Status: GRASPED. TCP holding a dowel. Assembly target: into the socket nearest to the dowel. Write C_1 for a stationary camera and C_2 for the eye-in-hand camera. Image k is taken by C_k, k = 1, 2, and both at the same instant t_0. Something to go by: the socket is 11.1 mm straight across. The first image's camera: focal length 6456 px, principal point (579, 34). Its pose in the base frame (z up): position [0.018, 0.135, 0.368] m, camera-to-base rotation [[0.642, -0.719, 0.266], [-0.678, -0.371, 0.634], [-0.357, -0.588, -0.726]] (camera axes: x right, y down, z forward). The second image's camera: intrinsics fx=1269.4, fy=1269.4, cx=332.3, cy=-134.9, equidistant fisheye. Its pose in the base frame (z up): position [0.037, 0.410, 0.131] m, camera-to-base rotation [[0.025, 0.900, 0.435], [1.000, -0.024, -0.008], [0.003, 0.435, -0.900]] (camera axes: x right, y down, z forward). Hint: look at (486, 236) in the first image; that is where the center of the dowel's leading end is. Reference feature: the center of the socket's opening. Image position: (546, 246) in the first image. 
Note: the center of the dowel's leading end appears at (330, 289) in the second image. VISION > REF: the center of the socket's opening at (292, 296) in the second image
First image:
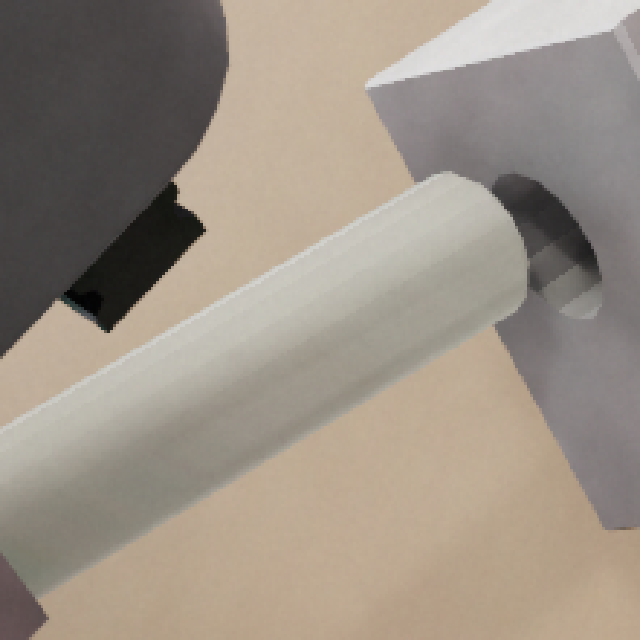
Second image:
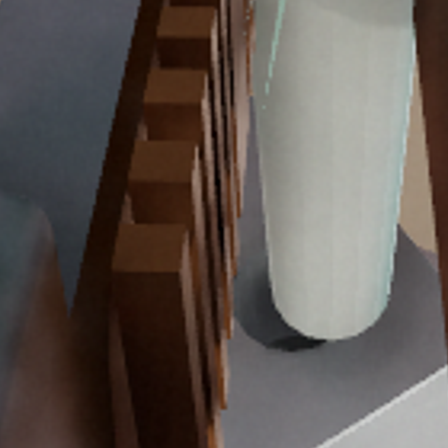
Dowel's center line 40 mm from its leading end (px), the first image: (12, 517)
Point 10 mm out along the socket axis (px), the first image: (434, 321)
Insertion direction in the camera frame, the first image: [0.74, -0.48, 0.48]
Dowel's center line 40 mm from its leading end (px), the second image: (332, 44)
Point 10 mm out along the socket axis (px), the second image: (288, 246)
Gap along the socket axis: 2.2 mm
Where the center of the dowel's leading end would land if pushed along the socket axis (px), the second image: (330, 300)
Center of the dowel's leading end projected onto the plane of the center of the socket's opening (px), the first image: (511, 219)
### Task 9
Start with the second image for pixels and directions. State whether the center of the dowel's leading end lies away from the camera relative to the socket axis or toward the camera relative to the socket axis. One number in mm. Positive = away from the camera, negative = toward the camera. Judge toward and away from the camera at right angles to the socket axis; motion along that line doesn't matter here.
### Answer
-0.6
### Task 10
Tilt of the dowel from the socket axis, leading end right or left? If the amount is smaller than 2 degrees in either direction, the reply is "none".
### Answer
none
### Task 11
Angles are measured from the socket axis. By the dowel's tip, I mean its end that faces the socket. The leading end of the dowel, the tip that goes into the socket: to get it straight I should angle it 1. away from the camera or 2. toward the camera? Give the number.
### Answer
2
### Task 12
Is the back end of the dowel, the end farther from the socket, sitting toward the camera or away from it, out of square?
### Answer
Toward the camera
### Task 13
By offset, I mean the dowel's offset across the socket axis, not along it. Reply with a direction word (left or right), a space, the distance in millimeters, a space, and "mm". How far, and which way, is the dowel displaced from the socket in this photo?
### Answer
right 3.5 mm
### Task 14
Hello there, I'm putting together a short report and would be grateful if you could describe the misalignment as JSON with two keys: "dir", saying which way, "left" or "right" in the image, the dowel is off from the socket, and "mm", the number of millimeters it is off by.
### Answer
{"dir": "right", "mm": 3.5}
